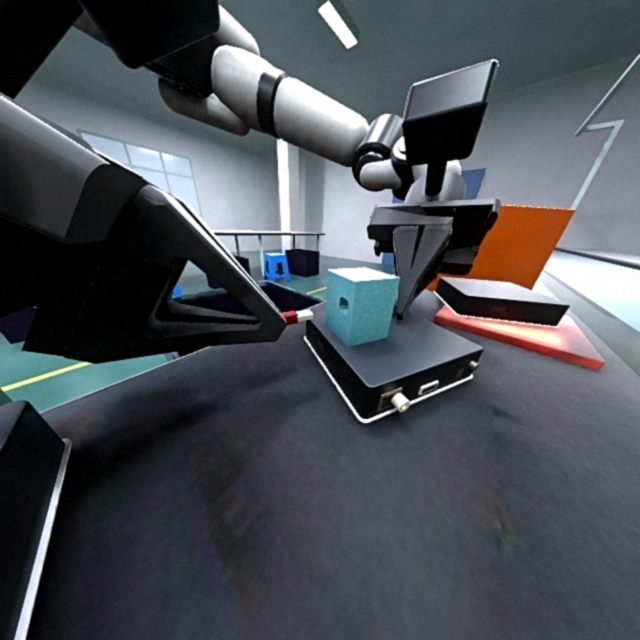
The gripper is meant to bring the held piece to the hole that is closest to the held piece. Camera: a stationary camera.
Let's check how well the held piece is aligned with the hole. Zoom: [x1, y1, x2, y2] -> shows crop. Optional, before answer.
[280, 260, 380, 360]
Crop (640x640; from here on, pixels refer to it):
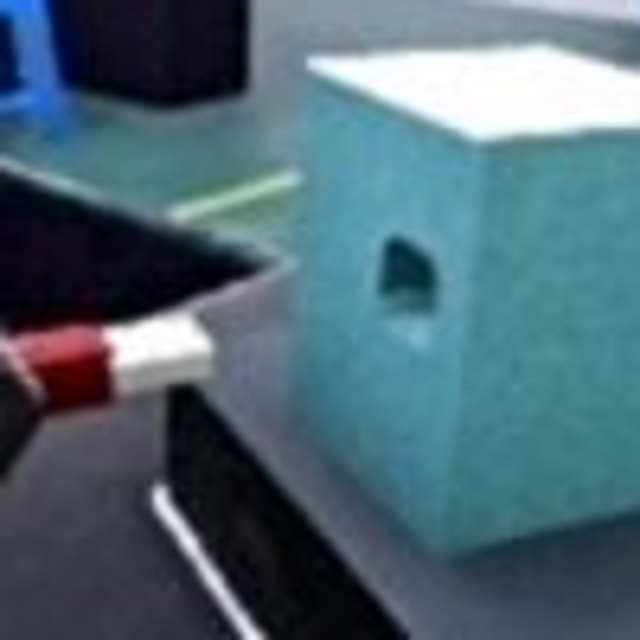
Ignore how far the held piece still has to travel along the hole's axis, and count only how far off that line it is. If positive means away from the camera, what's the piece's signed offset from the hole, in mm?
+3 mm
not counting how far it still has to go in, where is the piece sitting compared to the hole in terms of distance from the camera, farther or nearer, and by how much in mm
farther, 3 mm
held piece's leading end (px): [200, 346]
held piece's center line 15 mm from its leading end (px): [58, 372]
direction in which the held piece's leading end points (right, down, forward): [0.93, -0.18, 0.33]
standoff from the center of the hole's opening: 23 mm
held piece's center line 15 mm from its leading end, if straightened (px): [59, 367]
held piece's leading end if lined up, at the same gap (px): [207, 320]
